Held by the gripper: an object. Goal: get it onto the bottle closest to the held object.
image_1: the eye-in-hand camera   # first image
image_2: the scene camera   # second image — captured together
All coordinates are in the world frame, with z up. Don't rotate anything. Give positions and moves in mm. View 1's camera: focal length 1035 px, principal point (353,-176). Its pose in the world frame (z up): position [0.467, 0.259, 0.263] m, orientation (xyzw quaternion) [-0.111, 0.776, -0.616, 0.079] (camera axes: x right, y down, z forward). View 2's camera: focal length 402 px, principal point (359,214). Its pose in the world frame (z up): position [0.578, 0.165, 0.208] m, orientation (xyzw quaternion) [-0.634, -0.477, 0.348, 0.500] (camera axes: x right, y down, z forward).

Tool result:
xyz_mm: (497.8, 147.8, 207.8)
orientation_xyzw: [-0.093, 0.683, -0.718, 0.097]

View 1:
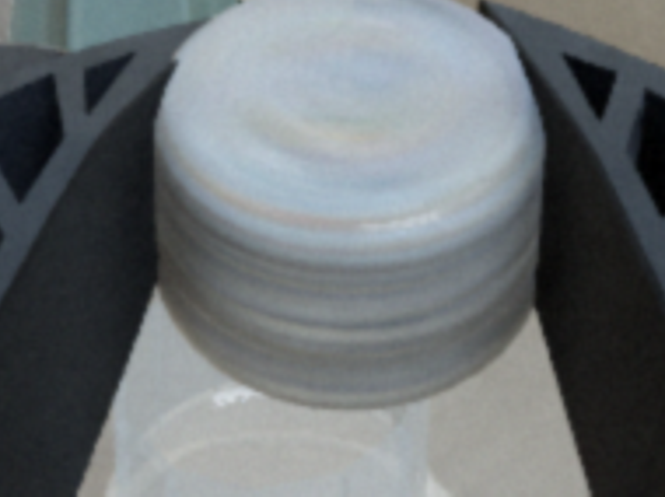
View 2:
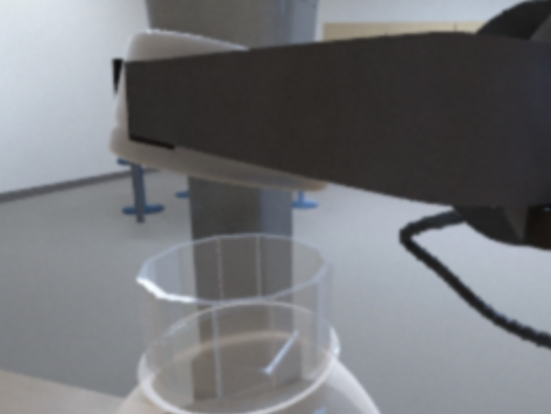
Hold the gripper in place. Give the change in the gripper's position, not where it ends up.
(0.0, 0.0, 0.0)
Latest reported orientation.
[-0.093, 0.683, -0.718, 0.097]
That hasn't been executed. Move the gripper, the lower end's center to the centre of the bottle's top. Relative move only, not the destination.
(8.4, 1.7, -16.6)
